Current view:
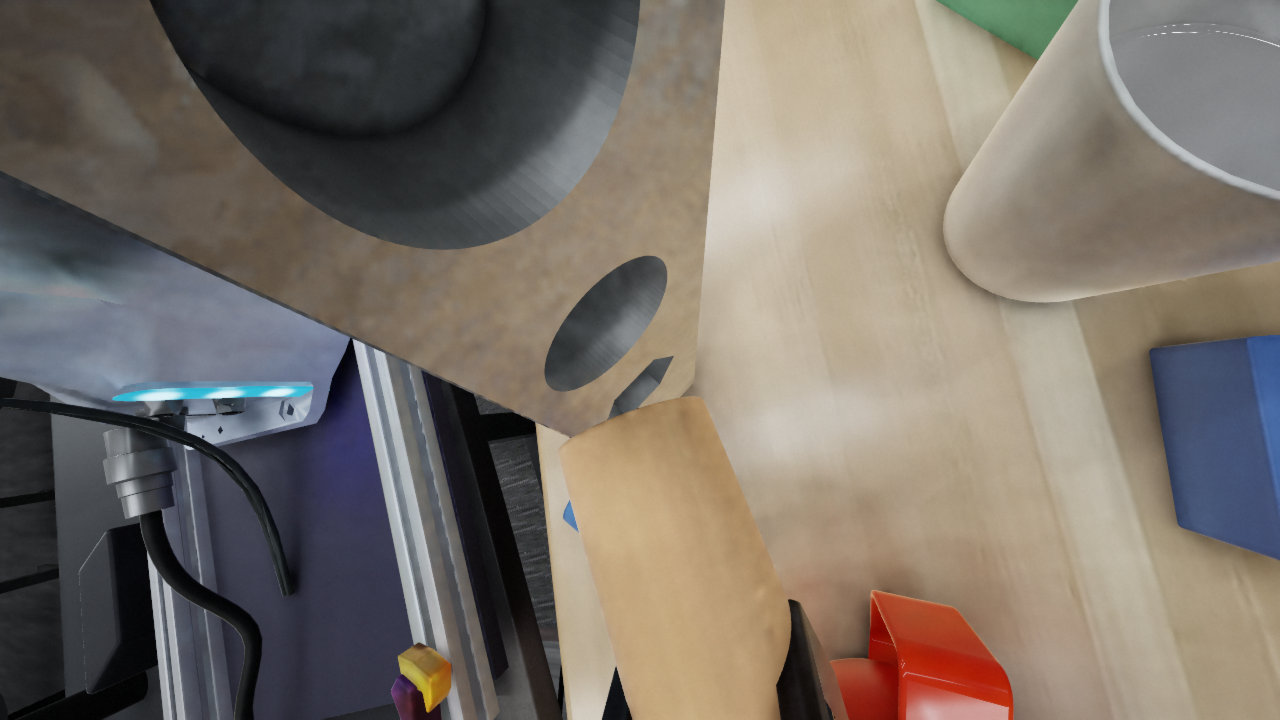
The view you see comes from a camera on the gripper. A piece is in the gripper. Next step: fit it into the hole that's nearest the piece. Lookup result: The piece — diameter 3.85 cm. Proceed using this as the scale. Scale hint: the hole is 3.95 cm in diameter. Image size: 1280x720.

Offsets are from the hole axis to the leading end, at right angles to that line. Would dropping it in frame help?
No
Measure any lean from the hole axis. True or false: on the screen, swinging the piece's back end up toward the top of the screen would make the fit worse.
False
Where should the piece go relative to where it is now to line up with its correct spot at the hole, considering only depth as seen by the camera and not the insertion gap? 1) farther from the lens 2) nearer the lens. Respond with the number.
2
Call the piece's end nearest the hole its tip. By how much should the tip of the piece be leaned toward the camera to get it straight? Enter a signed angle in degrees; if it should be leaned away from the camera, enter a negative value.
2°
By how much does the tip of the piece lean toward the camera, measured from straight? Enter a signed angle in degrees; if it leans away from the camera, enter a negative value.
-2°
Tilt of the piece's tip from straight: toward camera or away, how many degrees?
Away, 2°
